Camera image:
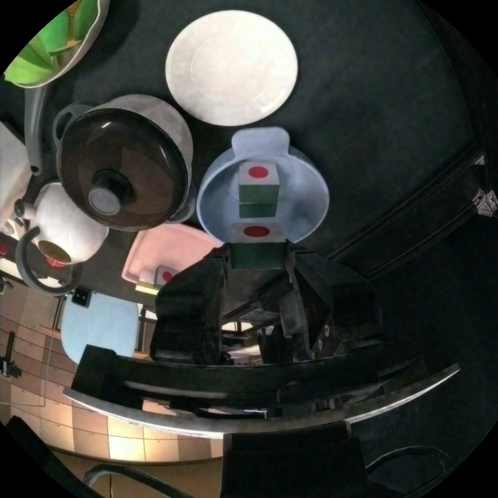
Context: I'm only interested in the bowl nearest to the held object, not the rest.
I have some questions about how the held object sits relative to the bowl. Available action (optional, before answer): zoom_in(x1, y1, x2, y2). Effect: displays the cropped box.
zoom_in(160, 50, 410, 300)
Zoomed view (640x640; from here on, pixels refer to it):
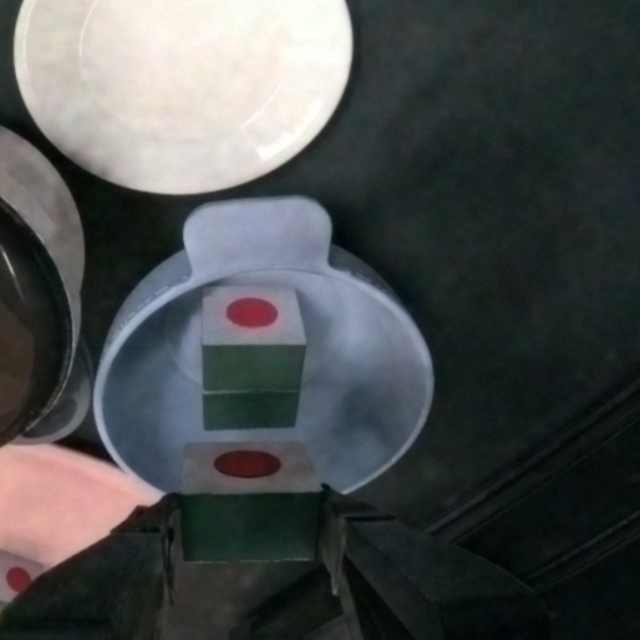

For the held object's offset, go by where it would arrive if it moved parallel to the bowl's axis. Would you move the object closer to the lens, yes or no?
No

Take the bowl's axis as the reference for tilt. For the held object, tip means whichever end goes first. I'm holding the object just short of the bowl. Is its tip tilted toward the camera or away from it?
Away from the camera.

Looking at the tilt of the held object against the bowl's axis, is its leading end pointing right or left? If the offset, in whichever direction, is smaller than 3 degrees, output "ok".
ok

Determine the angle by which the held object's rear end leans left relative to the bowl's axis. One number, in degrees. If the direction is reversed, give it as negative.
-1.8

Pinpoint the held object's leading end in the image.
(243, 471)

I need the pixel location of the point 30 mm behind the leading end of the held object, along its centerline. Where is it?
(249, 517)

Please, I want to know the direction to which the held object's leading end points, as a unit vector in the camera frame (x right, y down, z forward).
[-0.03, -0.47, 0.88]

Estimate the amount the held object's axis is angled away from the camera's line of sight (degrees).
24.1 degrees

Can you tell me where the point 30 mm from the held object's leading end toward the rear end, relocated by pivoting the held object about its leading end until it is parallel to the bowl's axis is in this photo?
(251, 554)

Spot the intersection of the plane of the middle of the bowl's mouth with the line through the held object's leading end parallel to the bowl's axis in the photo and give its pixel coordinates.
(238, 417)

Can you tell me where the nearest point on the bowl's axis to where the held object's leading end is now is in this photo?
(276, 470)
